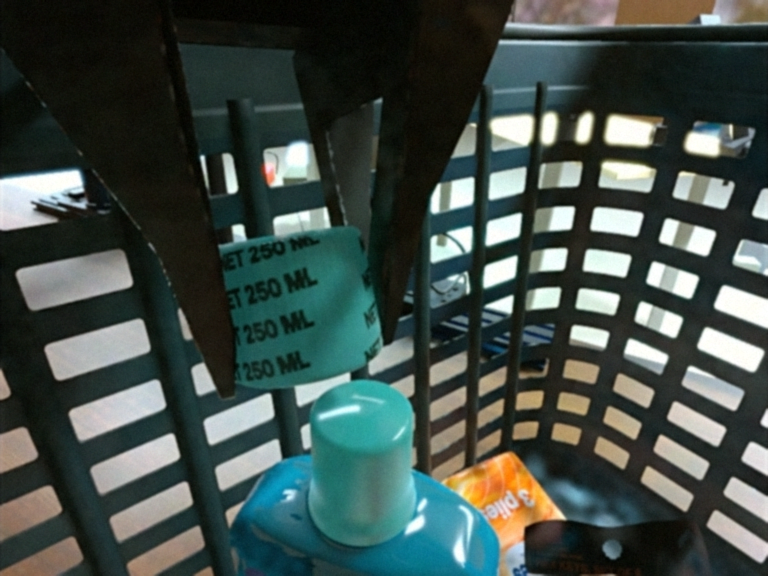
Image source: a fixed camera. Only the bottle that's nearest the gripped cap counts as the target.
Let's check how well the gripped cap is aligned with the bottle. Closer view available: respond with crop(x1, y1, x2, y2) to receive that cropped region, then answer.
crop(160, 180, 490, 510)
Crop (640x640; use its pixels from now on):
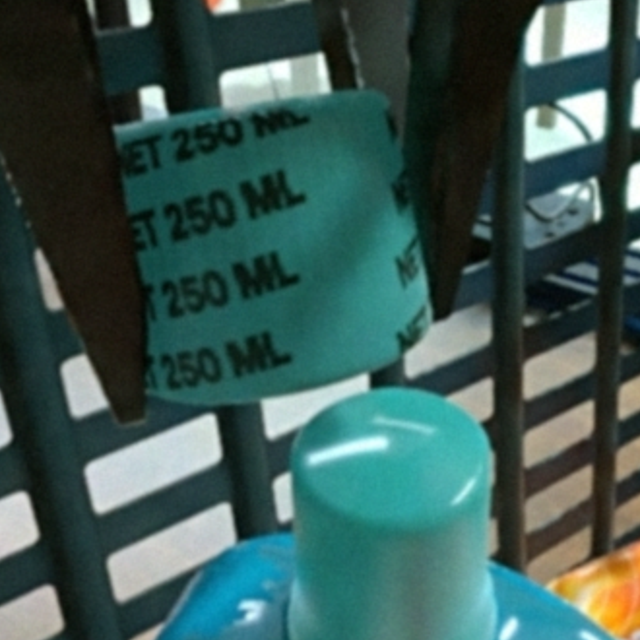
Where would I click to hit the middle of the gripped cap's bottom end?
[289, 353]
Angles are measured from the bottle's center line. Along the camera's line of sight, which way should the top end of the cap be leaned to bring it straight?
Toward the camera
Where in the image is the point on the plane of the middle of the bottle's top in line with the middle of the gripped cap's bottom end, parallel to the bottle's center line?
[296, 441]
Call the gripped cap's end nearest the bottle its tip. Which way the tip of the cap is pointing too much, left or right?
It points too much to the right.
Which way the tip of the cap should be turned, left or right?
It should be turned to the left.
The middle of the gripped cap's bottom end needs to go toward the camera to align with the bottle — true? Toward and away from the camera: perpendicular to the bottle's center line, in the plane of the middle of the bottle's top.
yes
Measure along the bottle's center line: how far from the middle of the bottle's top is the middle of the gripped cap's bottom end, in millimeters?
13.1 mm
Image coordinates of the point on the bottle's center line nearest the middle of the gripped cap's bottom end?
[389, 358]
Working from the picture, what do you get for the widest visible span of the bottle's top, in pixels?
201 px
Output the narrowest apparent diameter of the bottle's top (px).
140 px
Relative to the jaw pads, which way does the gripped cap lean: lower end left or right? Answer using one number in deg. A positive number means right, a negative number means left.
-1
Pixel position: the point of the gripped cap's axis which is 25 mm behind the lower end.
[250, 137]
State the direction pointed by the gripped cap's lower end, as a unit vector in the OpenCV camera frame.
[0.14, 0.98, 0.17]
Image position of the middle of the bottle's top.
[390, 446]
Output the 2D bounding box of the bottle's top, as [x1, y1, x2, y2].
[289, 383, 490, 522]
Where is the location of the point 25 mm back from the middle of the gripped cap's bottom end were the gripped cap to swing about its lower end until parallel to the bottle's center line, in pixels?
[274, 153]
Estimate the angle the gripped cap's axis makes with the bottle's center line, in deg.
20 degrees
